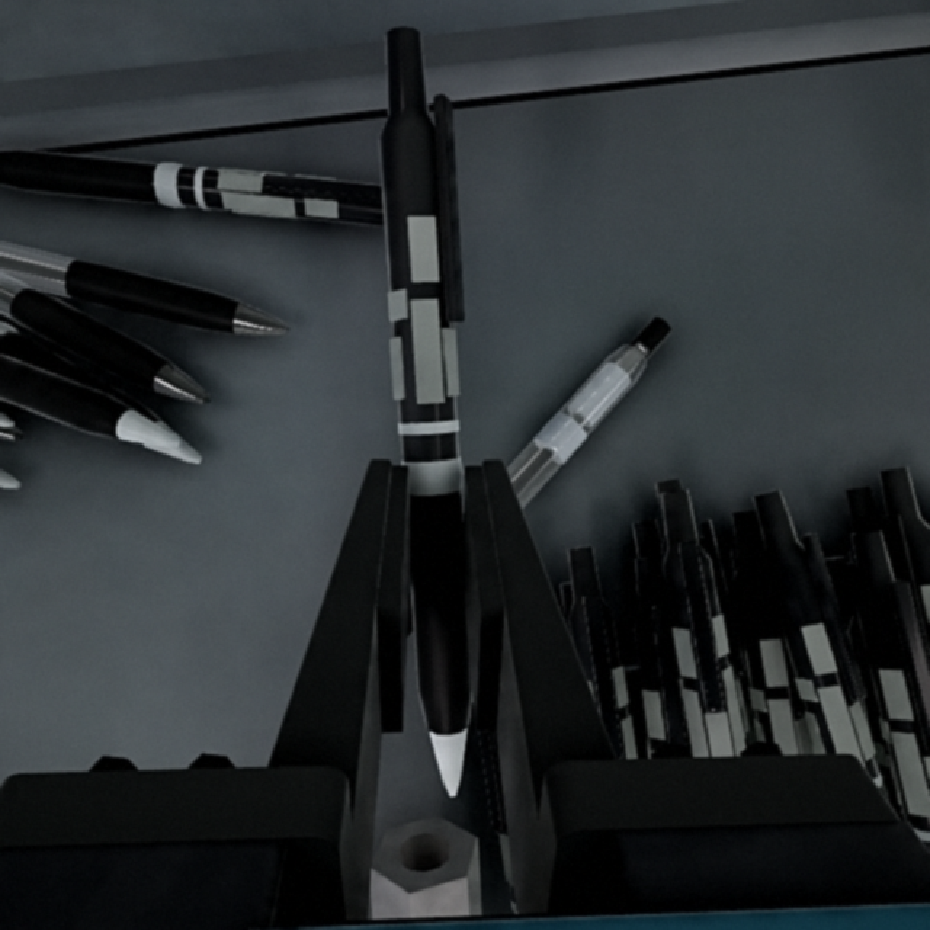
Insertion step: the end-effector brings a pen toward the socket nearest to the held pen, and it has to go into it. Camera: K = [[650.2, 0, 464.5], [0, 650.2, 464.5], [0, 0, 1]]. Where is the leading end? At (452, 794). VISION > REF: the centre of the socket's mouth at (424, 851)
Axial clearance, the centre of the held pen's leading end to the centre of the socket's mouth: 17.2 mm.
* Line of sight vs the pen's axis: 56 degrees
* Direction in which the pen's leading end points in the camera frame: [0.06, 0.99, 0.12]
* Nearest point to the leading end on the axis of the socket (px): (420, 776)
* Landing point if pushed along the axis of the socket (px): (457, 873)
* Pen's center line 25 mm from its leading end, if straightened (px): (446, 675)
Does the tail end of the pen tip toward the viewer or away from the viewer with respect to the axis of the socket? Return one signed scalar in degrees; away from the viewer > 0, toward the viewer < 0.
0
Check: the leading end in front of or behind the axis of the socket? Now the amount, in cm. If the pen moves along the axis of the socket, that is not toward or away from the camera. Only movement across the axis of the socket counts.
0.72 cm in front
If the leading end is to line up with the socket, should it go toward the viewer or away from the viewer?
Away
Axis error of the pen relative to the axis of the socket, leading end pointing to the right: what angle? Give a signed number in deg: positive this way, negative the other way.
1
